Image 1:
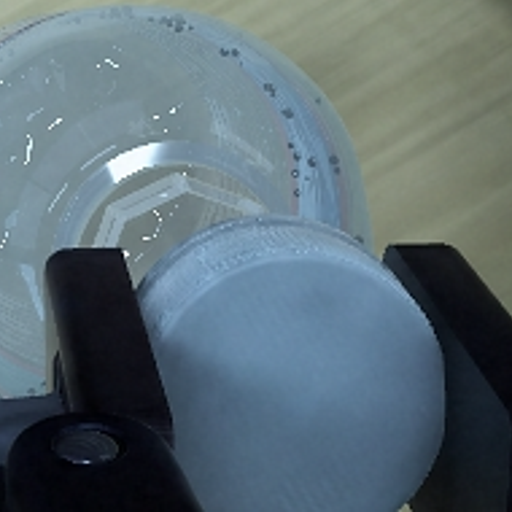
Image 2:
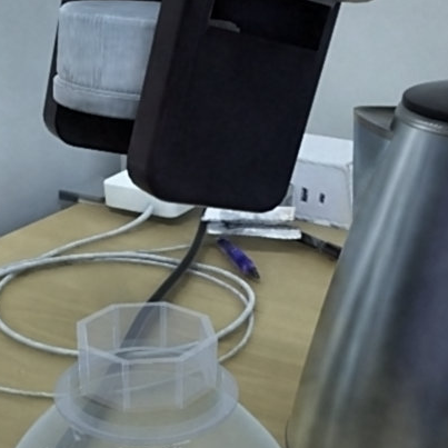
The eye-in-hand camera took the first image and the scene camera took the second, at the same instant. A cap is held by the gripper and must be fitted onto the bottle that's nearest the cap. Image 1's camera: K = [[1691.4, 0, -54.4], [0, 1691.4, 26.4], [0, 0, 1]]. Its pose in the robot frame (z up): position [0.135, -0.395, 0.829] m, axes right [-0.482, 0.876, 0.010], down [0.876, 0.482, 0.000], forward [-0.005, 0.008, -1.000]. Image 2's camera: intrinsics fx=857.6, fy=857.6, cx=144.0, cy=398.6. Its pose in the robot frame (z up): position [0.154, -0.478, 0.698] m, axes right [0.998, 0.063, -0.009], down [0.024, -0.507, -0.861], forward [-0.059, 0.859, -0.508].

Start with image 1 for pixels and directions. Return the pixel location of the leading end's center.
(266, 365)
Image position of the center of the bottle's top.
(192, 282)
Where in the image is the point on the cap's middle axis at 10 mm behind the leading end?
(289, 396)
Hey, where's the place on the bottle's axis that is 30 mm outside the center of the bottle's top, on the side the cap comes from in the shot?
(240, 329)
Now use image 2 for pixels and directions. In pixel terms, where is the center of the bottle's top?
(145, 330)
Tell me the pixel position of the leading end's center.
(154, 102)
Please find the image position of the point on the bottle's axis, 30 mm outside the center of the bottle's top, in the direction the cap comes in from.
(143, 140)
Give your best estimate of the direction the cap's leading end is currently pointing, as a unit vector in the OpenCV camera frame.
[-0.06, 0.88, 0.48]
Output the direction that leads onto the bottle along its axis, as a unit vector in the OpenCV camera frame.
[0.01, 0.86, 0.51]
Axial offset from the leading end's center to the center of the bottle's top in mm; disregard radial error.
34.7 mm
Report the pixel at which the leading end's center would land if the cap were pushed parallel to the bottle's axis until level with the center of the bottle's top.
(155, 323)
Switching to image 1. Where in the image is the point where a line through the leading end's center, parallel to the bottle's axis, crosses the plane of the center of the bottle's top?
(205, 304)
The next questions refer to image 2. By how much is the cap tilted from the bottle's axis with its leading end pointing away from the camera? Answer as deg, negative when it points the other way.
-2
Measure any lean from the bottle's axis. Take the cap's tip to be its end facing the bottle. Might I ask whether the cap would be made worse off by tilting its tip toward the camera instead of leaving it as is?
Yes
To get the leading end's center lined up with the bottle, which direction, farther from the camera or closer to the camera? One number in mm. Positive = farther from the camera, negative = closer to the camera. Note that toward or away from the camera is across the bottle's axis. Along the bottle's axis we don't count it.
-2.5
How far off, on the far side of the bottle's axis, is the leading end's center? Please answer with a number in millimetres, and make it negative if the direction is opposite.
+2.5
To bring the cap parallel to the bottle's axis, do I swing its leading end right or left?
right
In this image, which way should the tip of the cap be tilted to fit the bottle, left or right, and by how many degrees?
Right, 4 degrees
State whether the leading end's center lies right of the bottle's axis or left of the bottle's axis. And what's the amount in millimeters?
1.6 mm right
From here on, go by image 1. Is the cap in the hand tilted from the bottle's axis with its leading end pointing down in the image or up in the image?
up
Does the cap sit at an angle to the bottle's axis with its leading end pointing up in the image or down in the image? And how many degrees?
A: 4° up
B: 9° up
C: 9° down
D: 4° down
A
